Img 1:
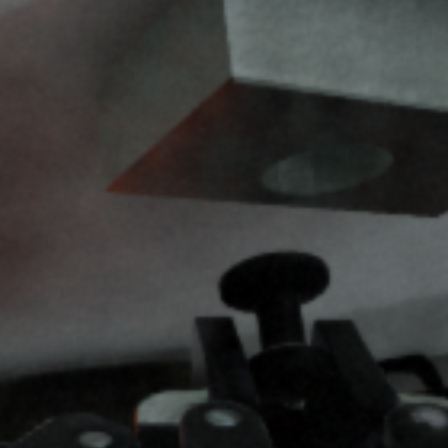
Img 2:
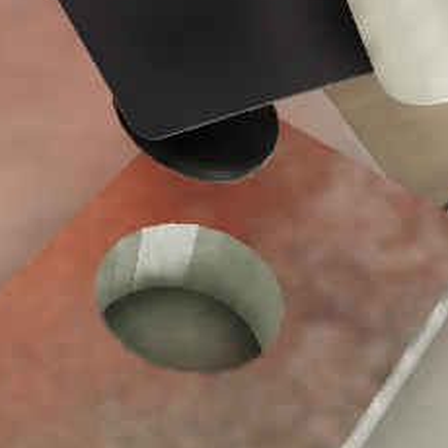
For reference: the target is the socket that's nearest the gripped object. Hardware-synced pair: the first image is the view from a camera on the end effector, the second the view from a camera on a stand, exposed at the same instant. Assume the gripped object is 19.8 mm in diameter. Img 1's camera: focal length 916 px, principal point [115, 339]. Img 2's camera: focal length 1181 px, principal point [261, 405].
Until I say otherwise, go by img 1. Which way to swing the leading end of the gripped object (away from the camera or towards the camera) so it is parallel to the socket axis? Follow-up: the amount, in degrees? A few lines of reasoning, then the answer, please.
If it were straight, the gripped object would be seen about 76° from end-on
It's seen about 64° from end-on
Its tail end leans 76 - 64 = 12° towards the camera, so its leading end points away from the camera
=> 12 degrees towards
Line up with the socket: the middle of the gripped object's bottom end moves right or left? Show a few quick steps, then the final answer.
Leading end at [272, 275], socket at [326, 171]
Gap along the axis ≈ 17.6 mm
Pushed straight in, it lands at [261, 183]
Its miss has a component of 66.4 px left
Scale that way ≈ 5.6 px/mm
Offset = 66.4 / 5.6 = 11.9 mm
=> Right
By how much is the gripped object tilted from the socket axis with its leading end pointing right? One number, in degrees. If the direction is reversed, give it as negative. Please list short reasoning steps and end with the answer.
Leading end at [272, 275]
20 mm back along its center line: [289, 378]
If it were straight, that would be at [285, 384]
The difference has a component of 4.9 px right
At about 5.81 px/mm, that's 4.9 / 5.81 = 0.8 mm
Its tail end leans asin(0.8 / 20) = 2° that way, so its leading end points left
=> -2
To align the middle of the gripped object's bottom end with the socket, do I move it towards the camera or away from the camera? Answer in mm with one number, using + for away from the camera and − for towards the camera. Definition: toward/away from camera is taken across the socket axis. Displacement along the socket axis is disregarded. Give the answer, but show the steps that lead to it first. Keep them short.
Img 1: leading end at [272, 275], socket at [326, 171]
Img 2: leading end at [192, 119], socket at [190, 295]
Let g be the gap along the axis, d the offset away from img 1's camera, and s the offset to the right in img 1
s ≈ -11.9 mm
In img 1 it looks 16.8 mm out along the axis: 0.94 g + 0.34 d + 0.01 s = 16.8
In img 2 it looks -4.4 mm across the axis (right is positive): -0.96 d + 0.27 s = -4.4
Solving: g = 17.6 mm, d = 1.2 mm
=> -1.2
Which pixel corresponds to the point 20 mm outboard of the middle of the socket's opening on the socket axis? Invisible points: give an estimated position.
[341, 277]
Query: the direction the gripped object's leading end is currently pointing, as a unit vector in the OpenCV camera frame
[-0.08, -0.92, 0.39]
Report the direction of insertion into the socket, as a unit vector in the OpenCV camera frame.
[-0.08, -0.98, 0.19]
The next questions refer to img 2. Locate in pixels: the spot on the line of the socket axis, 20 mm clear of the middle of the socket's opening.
[217, 179]
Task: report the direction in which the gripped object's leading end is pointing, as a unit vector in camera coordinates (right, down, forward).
[-0.40, 0.51, 0.77]
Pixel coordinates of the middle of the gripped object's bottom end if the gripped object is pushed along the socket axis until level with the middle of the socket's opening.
[171, 222]
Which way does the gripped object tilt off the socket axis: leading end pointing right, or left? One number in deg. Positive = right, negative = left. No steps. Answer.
-12
